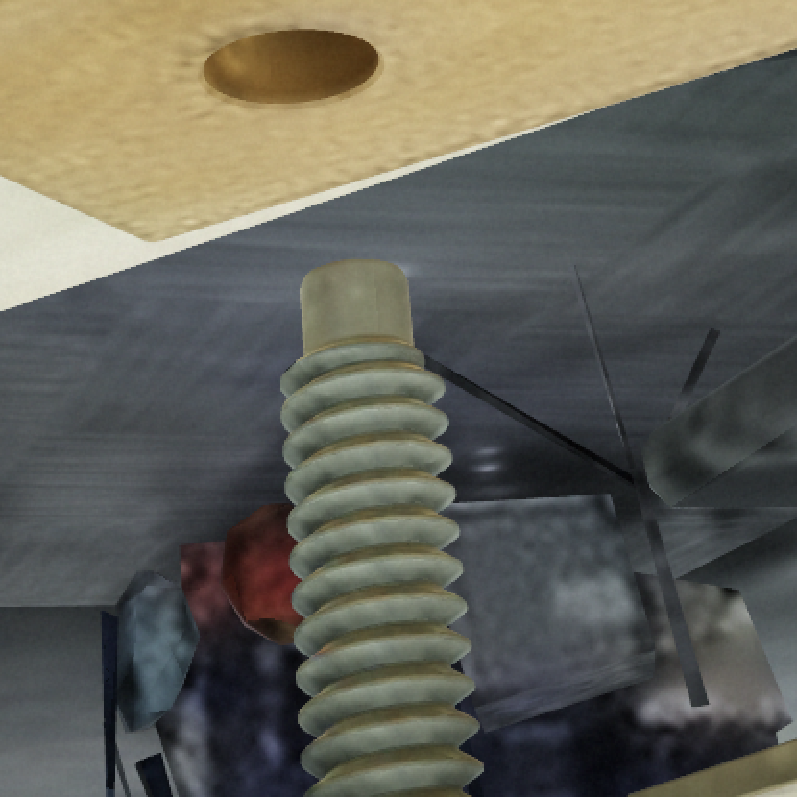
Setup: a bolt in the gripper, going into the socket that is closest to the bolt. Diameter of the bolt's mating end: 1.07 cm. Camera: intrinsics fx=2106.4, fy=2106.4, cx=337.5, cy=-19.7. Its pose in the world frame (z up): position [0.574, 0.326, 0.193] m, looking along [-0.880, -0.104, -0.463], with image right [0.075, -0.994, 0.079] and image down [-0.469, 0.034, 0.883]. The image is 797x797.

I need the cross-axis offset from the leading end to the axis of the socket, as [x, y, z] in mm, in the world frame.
[5.6, 3.6, 0.0]
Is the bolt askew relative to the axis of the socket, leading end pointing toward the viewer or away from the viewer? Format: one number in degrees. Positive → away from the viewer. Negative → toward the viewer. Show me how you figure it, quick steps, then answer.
If it were straight, the bolt would be seen about 70° from end-on
It's seen about 66° from end-on
Its tail end leans 70 - 66 = 4° toward the viewer, so its leading end points away from the viewer
Answer: +4
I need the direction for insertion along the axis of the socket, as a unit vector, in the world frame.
[0.00, 0.00, -1.00]
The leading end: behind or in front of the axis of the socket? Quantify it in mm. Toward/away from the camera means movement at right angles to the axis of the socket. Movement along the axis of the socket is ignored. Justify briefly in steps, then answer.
Leading end at (353, 277), socket at (291, 71)
Gap along the axis ≈ 13.2 mm
Pushed straight in, it lands at (338, 102)
Its miss has a component of 35.3 px away from the viewer
Scale that way ≈ 5.98 px/mm
Offset = 35.3 / 5.98 = 5.9 mm
Answer: 5.9 mm behind
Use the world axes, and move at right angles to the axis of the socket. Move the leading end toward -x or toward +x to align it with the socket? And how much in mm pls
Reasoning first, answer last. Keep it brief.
Move to the right ≈ -3.1 mm, along [0.10, -0.99, 0.00]
Move away from the viewer ≈ -5.9 mm, along [-0.99, -0.10, 0.00]
x: -3.1 × 0.1 + -5.9 × -0.99 = 5.5 mm
Answer: 5.5 mm +x
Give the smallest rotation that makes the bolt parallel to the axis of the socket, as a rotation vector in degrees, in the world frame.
[1, -4, 0]
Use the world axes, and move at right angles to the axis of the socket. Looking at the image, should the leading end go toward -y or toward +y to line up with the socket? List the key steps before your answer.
Move to the right ≈ -3.1 mm, along [0.10, -0.99, 0.00]
Move away from the viewer ≈ -5.9 mm, along [-0.99, -0.10, 0.00]
y: -3.1 × -0.99 + -5.9 × -0.1 = 3.7 mm
Answer: +y
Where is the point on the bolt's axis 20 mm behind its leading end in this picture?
(376, 567)
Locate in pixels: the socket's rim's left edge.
(202, 78)
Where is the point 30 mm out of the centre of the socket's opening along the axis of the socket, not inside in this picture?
(324, 505)
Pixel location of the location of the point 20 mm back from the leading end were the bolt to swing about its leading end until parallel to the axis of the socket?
(378, 573)
